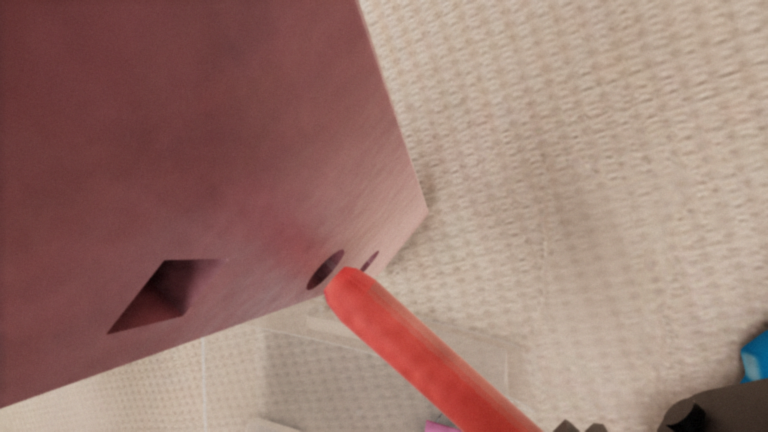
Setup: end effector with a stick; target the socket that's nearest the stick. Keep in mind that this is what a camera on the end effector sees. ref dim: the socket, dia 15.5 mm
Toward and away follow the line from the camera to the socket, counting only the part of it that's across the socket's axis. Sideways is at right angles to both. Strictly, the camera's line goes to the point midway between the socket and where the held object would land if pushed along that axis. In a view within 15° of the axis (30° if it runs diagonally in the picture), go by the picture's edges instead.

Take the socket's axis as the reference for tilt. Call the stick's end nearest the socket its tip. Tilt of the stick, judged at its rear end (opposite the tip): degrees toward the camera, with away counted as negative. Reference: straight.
-7°

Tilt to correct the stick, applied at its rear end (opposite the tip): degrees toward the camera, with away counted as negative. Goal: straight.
7°

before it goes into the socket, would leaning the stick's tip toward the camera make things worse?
yes

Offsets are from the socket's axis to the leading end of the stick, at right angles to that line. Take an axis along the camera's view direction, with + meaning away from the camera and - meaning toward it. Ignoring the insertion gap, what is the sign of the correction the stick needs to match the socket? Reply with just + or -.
+

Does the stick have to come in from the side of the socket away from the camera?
No

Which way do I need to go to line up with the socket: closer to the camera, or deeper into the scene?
Deeper into the scene.
